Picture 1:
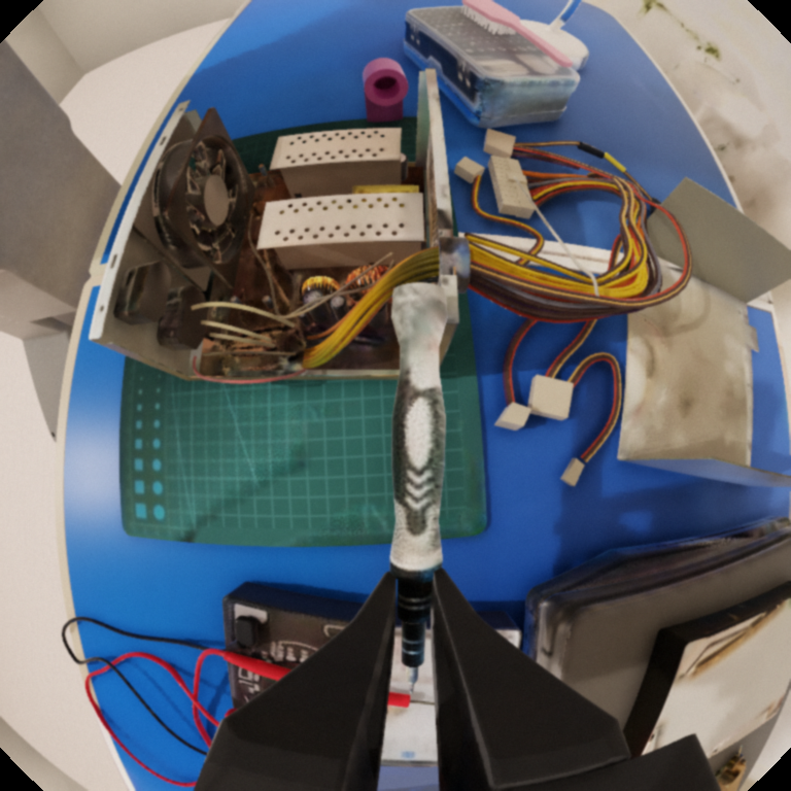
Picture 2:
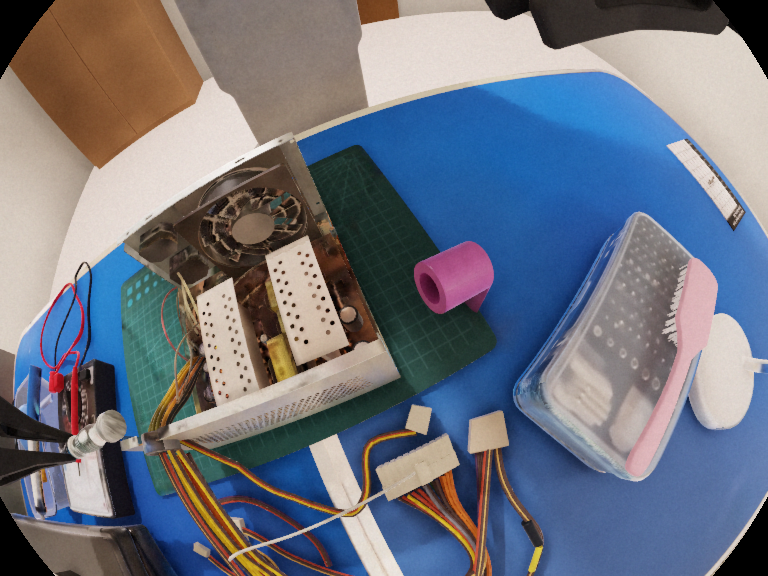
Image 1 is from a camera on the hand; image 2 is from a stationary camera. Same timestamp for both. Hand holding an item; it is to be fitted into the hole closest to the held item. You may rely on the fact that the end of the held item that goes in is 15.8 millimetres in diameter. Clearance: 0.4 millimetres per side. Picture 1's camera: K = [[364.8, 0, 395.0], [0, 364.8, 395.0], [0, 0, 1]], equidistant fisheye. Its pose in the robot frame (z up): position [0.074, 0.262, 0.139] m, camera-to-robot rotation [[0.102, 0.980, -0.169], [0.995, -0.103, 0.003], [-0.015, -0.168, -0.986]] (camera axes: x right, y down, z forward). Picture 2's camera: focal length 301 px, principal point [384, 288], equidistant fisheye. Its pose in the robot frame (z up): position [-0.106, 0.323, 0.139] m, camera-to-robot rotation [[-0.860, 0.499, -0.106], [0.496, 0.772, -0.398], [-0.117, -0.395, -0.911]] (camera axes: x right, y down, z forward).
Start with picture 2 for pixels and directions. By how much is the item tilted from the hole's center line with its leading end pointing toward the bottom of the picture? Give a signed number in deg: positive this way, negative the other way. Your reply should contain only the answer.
-2
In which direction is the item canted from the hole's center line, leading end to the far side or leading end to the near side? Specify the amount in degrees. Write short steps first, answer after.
If it were straight, the item would be seen about 130° from end-on
It's seen about 154° from end-on
Its back end leans 154 - 130 = 24° to the far side, so its leading end points to the near side
Answer: Near side, 24°
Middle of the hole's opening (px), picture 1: [386, 87]
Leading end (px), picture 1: [419, 288]
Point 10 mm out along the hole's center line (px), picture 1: [387, 92]
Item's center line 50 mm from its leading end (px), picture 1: [417, 463]
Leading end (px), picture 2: [114, 424]
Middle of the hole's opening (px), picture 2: [429, 288]
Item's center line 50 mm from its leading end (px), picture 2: [88, 440]
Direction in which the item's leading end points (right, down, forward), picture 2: [0.87, -0.47, -0.11]
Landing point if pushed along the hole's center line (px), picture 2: [425, 280]
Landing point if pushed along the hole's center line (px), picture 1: [379, 85]
